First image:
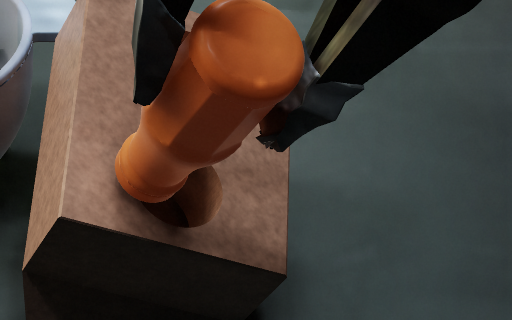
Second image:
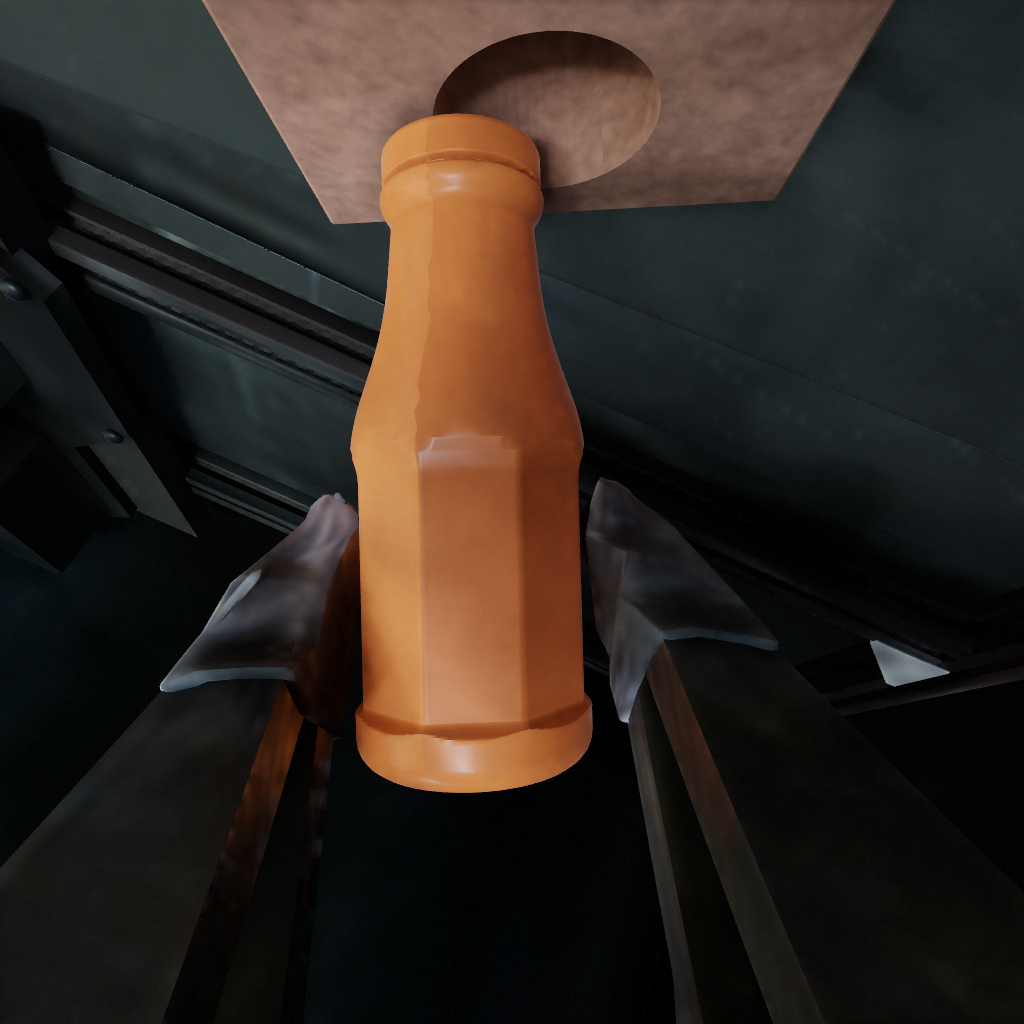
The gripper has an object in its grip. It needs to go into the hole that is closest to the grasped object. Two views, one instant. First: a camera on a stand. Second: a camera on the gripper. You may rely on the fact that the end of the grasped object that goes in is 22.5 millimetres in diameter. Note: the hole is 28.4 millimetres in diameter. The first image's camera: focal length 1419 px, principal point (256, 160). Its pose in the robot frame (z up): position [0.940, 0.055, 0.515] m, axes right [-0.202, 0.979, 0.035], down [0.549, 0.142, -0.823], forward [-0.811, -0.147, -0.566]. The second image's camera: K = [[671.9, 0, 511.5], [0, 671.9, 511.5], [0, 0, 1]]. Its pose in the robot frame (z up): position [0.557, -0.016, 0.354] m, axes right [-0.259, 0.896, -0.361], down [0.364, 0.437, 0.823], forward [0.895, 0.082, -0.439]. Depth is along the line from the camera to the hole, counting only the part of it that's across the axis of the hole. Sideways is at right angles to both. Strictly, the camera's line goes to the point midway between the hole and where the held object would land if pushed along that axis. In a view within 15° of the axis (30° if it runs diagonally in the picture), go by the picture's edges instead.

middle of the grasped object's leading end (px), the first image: (147, 171)
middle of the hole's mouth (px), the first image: (178, 184)
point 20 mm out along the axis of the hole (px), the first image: (205, 149)
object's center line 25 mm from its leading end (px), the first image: (178, 133)
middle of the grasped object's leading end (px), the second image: (461, 157)
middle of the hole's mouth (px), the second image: (545, 122)
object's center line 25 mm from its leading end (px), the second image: (466, 352)
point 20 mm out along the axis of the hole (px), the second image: (551, 274)
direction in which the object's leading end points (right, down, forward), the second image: [-0.03, -1.00, 0.01]
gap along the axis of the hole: 3.4 mm
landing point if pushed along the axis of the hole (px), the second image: (460, 132)
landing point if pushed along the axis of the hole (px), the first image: (142, 177)
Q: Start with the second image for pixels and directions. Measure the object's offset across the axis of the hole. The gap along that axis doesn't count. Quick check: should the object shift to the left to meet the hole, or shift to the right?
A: It should shift to the right.
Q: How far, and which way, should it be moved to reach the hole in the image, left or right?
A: 10.9 mm right
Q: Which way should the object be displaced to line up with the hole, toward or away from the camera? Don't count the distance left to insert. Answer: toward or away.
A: toward
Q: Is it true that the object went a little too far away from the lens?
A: Yes
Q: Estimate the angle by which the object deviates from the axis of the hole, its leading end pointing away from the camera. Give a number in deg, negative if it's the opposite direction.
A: -6
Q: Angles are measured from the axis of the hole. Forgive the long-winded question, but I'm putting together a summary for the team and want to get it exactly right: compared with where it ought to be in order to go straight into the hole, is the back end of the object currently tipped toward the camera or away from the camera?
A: Away
